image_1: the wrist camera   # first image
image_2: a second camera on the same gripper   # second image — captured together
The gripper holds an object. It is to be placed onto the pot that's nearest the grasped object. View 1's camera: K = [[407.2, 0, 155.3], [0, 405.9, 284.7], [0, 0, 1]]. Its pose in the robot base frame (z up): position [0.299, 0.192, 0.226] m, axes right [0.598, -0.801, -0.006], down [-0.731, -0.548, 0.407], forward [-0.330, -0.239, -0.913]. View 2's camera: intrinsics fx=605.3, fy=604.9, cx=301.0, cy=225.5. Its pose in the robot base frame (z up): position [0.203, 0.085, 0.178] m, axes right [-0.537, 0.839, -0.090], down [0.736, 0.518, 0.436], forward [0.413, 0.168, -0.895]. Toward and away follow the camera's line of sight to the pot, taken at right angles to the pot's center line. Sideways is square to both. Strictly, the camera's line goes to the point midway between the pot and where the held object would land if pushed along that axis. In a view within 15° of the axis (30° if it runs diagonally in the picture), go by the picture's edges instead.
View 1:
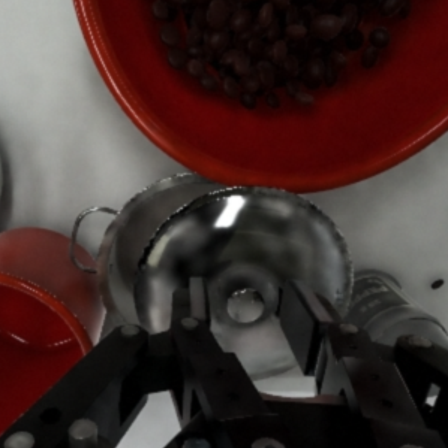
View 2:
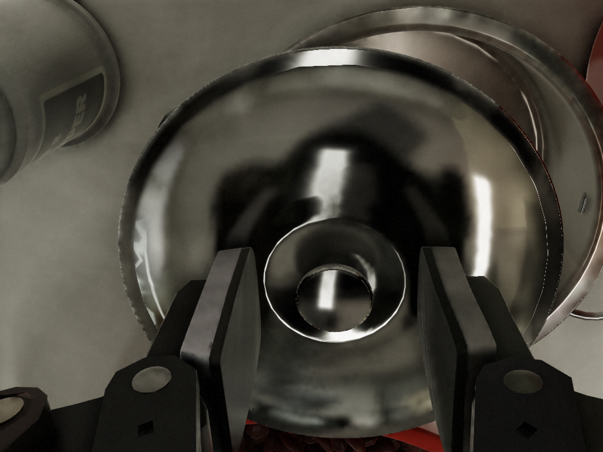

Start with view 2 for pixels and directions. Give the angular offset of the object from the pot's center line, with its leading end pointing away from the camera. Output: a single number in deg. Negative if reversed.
0
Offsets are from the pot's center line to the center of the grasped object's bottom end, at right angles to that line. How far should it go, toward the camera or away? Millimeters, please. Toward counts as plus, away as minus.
+1 mm
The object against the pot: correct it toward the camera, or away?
toward the camera
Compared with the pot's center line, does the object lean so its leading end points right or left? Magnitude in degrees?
Left, 1 deg
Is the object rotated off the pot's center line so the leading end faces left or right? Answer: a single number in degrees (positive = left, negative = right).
1
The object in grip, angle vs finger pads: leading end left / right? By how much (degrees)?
0 deg
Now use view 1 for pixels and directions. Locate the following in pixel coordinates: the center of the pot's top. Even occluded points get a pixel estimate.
[199, 276]
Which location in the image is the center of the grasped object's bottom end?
[241, 294]
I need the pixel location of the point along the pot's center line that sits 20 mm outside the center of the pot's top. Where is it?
[203, 294]
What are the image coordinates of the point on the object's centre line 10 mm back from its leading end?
[245, 304]
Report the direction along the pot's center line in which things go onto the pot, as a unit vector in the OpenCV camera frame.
[0.01, -0.41, 0.91]
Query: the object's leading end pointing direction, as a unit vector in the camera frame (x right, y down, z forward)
[0.03, -0.41, 0.91]
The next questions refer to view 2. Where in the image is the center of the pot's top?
[405, 221]
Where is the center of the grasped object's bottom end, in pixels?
[335, 271]
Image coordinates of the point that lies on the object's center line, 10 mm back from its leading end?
[334, 296]
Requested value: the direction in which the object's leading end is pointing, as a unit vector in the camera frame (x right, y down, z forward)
[0.07, -0.43, 0.90]
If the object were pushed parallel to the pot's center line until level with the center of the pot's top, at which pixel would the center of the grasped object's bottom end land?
[338, 226]
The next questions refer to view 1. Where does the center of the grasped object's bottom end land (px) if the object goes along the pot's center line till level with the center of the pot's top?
[232, 274]
